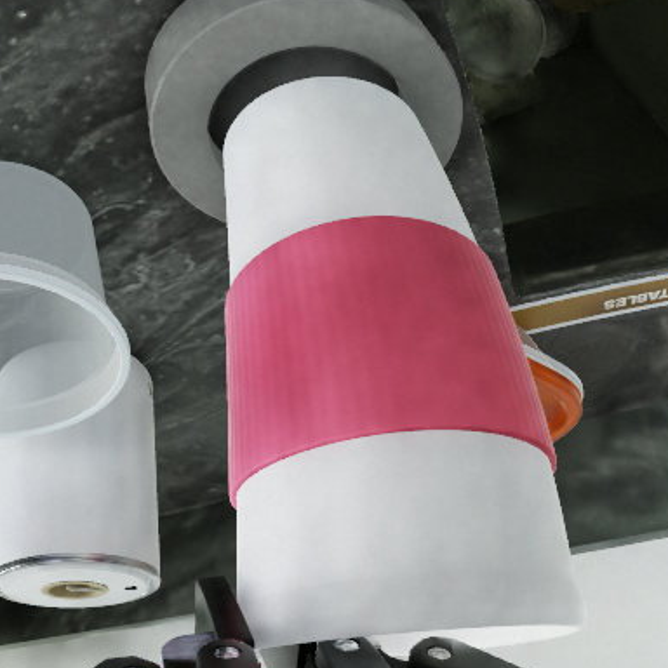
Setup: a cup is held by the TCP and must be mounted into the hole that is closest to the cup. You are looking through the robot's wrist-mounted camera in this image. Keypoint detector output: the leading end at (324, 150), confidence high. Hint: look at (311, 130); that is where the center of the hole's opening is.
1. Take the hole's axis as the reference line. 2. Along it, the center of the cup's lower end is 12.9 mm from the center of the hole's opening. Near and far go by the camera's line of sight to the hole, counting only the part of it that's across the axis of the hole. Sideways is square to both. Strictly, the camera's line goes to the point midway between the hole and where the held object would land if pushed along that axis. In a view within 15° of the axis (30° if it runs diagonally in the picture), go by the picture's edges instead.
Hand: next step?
Tilt the cup's rear end 2.7 deg right and 4.9 deg to the near side, pivoting on its leading end. Move the cup 1.8 mm left. Then slide it straight in.
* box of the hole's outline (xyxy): [207, 46, 411, 202]
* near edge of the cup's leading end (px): (296, 78)
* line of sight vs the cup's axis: 45.0 deg
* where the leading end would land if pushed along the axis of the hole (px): (316, 129)
